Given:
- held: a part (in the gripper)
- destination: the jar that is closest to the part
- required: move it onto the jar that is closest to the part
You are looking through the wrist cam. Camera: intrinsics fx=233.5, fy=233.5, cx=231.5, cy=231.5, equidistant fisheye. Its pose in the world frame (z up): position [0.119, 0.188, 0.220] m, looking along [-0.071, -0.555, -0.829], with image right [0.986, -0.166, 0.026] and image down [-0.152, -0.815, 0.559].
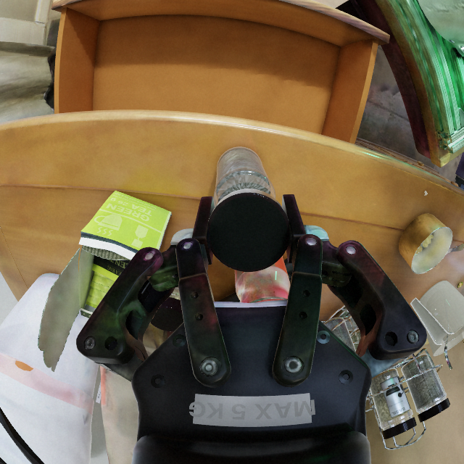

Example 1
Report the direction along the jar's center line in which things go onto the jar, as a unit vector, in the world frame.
[0.00, 0.00, -1.00]

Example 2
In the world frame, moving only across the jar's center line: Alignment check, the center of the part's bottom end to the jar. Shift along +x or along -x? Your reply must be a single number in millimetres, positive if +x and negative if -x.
0.5

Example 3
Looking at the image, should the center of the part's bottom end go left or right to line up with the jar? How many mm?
0.5 mm right

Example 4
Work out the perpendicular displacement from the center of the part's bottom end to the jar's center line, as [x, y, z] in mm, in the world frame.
[0.5, 0.0, 0.0]

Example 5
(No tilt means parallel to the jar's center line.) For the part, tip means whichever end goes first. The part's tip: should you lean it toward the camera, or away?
toward
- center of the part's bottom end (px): (248, 227)
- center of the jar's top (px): (245, 201)
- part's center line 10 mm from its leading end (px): (248, 233)
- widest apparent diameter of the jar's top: 63 px
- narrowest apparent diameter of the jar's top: 56 px
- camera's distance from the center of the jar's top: 16.3 cm
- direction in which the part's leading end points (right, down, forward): [0.07, -0.33, 0.94]
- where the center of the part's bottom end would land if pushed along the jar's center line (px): (244, 201)
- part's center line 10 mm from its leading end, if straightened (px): (250, 237)
